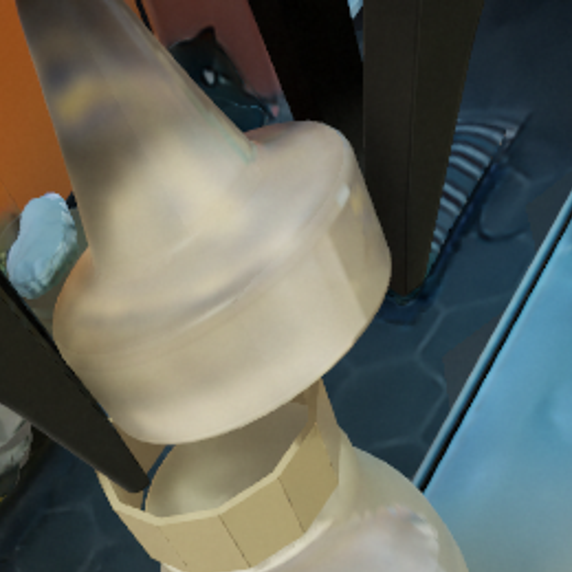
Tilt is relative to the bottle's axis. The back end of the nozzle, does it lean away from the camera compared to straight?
Yes
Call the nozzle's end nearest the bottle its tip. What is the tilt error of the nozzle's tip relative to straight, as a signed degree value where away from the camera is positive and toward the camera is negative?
-10°
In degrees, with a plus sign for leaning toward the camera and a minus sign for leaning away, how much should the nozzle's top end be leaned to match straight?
+10°
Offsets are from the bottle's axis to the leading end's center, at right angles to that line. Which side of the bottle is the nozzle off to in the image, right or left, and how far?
Right, 11.1 mm
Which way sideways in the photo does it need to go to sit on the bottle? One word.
left
